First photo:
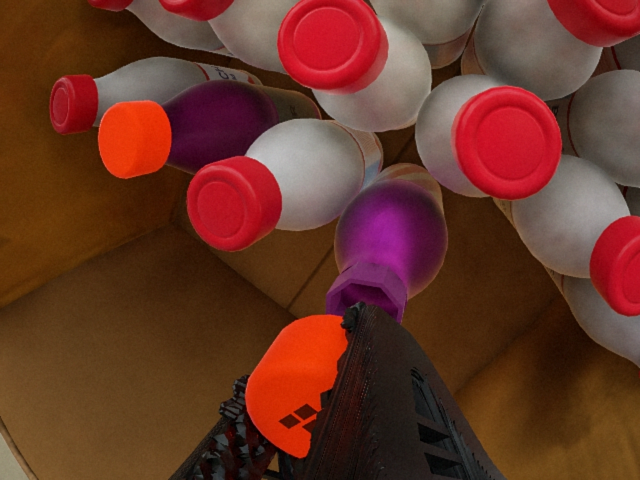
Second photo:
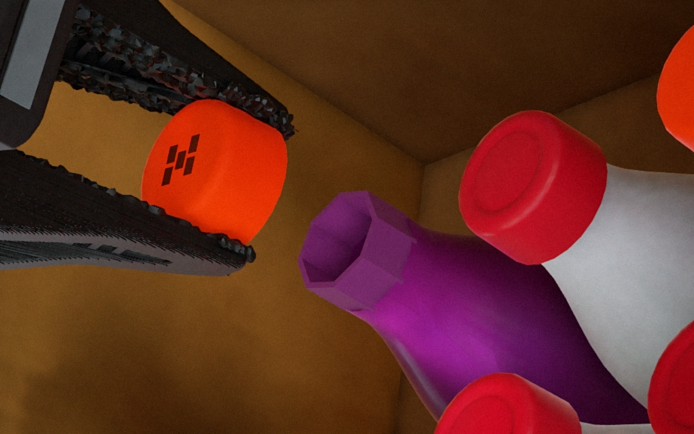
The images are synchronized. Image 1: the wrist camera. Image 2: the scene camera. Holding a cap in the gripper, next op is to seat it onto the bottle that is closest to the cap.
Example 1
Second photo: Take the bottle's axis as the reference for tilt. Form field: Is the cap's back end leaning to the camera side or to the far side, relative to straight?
The back end leans 2° to the camera side.

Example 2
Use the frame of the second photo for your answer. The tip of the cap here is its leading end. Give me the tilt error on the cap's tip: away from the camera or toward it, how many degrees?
Away from the camera, 2°

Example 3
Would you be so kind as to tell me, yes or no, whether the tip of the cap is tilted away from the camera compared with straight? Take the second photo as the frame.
Yes

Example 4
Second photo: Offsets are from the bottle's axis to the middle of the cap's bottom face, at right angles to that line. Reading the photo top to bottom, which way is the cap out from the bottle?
Toward the bottom

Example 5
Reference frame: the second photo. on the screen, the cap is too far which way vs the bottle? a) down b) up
a

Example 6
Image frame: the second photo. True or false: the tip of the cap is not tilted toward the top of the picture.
False

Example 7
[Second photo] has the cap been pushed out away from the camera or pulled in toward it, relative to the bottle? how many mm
pulled in toward the camera, 2.9 mm
